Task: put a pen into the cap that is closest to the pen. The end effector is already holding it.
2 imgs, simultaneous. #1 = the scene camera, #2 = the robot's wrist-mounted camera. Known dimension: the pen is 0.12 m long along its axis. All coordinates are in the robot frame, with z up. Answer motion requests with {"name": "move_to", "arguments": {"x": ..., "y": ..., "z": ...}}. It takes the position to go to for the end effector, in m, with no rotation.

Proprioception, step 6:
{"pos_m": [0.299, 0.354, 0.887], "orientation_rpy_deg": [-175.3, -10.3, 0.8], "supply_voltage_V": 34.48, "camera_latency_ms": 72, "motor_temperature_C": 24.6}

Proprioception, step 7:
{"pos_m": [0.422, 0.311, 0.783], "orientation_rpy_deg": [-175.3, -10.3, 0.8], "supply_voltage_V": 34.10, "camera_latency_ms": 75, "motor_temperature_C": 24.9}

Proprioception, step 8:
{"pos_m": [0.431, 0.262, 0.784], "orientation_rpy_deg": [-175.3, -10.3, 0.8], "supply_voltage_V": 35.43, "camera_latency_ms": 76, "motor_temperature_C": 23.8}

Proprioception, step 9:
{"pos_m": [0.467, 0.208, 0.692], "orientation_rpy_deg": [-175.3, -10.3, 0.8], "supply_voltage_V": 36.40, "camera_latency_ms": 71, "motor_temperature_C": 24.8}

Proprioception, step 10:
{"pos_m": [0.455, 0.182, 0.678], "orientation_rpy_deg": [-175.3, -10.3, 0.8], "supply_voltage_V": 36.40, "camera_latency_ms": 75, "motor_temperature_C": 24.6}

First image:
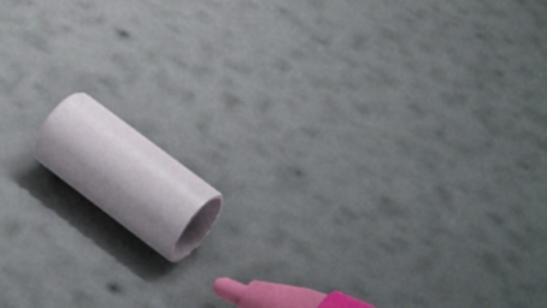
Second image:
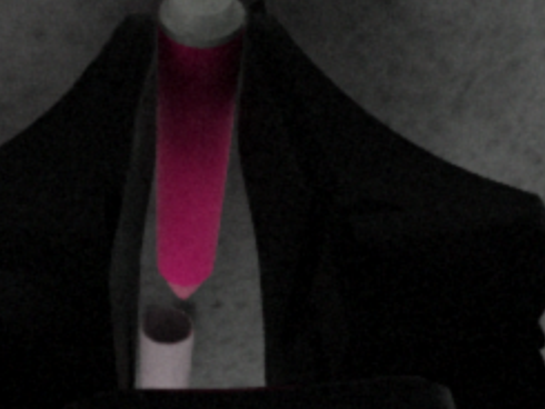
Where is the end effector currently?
[0.455, 0.182, 0.678]
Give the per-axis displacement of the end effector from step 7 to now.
[0.033, -0.129, -0.105]
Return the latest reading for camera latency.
75 ms
